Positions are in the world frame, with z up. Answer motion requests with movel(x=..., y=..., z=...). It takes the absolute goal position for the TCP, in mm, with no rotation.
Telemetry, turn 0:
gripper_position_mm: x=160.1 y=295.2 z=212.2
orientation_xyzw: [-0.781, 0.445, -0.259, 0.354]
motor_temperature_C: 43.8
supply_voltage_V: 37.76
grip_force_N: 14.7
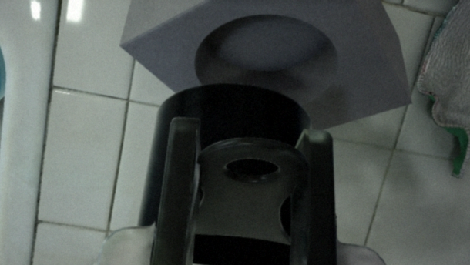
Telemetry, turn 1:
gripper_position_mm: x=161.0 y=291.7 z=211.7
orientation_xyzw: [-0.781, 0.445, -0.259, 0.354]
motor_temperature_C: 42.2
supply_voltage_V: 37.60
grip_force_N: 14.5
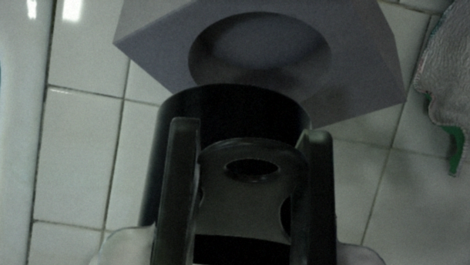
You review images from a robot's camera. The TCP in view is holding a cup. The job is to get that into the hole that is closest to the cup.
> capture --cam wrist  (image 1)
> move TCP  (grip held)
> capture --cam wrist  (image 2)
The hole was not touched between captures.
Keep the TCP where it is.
movel(x=161.0, y=291.7, z=211.7)

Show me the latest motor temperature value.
42.2 C
